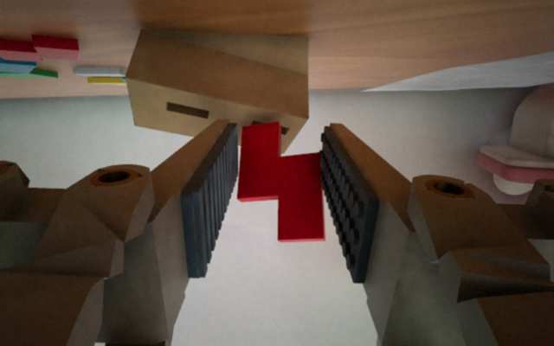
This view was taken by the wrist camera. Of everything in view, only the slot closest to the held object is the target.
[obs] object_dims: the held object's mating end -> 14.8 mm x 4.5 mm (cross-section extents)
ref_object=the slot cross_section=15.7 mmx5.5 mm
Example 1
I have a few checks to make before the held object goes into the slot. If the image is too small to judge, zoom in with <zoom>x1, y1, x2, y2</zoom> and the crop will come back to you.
<zoom>140, 70, 370, 300</zoom>
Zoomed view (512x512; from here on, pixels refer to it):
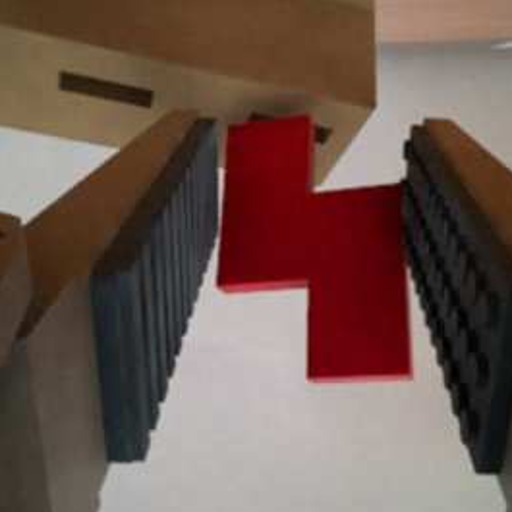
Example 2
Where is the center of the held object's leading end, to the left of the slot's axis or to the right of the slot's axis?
left
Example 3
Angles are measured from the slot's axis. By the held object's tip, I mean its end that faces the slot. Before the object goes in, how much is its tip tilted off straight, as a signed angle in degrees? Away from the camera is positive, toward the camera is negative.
-1.8°
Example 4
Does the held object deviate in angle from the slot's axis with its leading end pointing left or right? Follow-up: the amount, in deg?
1.0° left
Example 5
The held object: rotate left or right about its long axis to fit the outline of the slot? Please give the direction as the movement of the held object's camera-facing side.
right
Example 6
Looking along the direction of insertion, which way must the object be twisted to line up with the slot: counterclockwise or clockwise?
clockwise
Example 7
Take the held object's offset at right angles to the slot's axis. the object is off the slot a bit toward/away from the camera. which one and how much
toward, 5.8 mm
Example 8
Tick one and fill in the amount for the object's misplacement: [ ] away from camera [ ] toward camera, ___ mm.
Toward camera, 5.8 mm
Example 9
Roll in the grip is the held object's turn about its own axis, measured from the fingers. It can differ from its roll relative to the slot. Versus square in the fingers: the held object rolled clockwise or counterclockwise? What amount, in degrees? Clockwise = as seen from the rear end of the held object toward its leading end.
16.8° counterclockwise
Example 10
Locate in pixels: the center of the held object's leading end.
x=271, y=126
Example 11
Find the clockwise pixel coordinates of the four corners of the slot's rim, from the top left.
x=251, y=111, x=334, y=129, x=324, y=144, x=244, y=128
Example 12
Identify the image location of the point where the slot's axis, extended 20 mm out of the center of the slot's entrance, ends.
x=284, y=225
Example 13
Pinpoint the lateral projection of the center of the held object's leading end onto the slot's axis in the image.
x=288, y=145
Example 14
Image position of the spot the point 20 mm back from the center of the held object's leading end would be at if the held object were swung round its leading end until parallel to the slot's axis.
x=264, y=228
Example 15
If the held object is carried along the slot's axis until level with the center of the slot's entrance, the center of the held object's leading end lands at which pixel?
x=272, y=109
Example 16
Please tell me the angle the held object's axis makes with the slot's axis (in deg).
2.1
